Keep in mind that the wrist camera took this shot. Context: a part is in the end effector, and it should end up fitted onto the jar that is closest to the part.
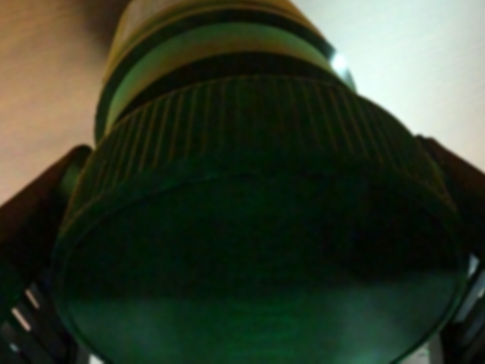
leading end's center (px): x=257, y=236
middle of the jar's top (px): x=243, y=184
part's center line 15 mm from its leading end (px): x=262, y=300
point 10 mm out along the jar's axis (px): x=251, y=214
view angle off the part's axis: 46°
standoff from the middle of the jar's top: 15.4 mm
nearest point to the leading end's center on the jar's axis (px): x=256, y=233
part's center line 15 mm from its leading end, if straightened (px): x=274, y=297
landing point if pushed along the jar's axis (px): x=244, y=186
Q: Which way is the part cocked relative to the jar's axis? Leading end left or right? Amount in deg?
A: 8° right
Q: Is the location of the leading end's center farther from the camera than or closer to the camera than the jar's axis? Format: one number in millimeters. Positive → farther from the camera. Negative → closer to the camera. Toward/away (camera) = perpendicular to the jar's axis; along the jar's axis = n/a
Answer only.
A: +0.8
